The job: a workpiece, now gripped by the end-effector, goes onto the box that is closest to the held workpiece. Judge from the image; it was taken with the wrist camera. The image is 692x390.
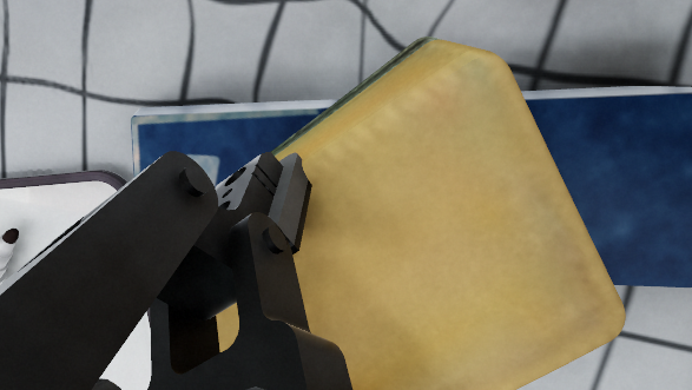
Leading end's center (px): (354, 240)
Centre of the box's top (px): (412, 194)
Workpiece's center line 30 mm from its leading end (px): (338, 292)
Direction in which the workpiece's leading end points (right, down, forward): [0.20, -0.32, 0.93]
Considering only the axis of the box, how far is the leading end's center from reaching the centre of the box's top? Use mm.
Unclear when looking along the axis: probably 0 to 17 mm. A look from the side would help.
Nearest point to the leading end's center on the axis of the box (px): (411, 201)
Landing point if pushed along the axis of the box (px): (357, 231)
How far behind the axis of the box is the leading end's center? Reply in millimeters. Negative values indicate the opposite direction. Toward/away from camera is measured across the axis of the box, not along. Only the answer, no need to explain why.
15.5
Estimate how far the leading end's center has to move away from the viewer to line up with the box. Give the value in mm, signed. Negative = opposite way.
-15.5
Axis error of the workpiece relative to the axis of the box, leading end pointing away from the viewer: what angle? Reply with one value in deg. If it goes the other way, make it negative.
-6
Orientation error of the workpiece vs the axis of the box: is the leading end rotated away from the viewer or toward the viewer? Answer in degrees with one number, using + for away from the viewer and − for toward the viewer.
-6
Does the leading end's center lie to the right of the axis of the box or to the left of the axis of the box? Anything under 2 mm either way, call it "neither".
Left
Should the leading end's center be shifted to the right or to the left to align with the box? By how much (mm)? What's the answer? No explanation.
Right, 13.8 mm
